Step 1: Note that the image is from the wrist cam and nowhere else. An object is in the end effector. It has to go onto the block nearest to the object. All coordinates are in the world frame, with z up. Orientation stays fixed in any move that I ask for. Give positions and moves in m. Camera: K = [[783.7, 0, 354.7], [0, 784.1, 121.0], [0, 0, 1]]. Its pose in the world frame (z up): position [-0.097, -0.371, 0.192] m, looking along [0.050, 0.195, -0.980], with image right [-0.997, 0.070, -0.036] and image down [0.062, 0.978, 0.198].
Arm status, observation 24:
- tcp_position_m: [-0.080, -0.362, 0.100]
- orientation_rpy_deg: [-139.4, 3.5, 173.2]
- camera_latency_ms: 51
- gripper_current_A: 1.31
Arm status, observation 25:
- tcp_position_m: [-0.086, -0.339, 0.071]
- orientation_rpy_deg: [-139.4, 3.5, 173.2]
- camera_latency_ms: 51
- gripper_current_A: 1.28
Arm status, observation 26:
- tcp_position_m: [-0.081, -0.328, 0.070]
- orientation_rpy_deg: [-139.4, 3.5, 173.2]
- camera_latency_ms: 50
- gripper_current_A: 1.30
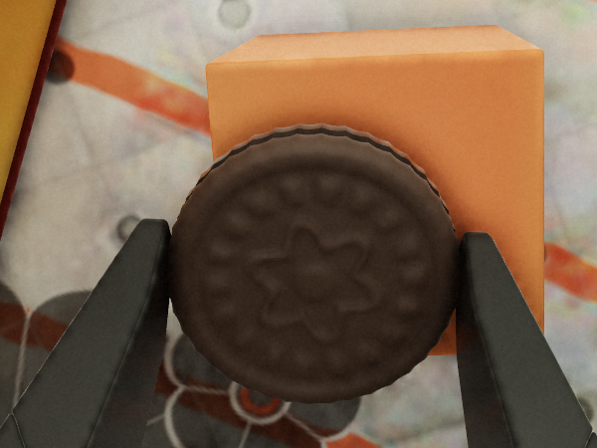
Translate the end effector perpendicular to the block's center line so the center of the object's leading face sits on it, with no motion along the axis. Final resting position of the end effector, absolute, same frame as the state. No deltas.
[-0.092, -0.332, 0.070]
